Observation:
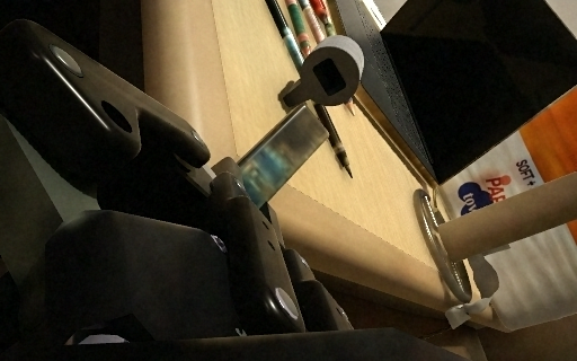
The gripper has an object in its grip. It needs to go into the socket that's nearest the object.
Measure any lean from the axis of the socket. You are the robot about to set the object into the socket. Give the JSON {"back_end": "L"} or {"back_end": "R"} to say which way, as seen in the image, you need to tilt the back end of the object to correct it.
{"back_end": "R"}
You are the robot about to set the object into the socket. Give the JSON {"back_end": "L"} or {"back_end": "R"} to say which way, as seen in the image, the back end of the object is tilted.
{"back_end": "L"}
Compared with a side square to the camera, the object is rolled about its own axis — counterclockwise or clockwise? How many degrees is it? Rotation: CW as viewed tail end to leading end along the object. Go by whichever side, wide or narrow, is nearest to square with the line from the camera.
clockwise, 9°
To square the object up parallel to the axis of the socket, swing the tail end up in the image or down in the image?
up
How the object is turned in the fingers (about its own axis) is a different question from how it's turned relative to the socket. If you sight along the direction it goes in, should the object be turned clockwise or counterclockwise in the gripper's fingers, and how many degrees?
Clockwise, 9 degrees
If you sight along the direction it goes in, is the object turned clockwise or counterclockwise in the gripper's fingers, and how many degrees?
Counterclockwise, 9 degrees
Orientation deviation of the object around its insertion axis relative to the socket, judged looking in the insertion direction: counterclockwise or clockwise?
counterclockwise
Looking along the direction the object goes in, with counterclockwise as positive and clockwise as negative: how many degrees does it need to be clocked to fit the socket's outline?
-9°
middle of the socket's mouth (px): (329, 77)
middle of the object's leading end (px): (311, 121)
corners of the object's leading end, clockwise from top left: (292, 109), (305, 100), (332, 134), (318, 141)
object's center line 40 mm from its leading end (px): (252, 181)
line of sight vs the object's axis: 54°
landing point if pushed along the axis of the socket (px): (333, 77)
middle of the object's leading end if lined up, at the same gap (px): (305, 120)
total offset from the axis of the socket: 2.7 mm
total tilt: 34°
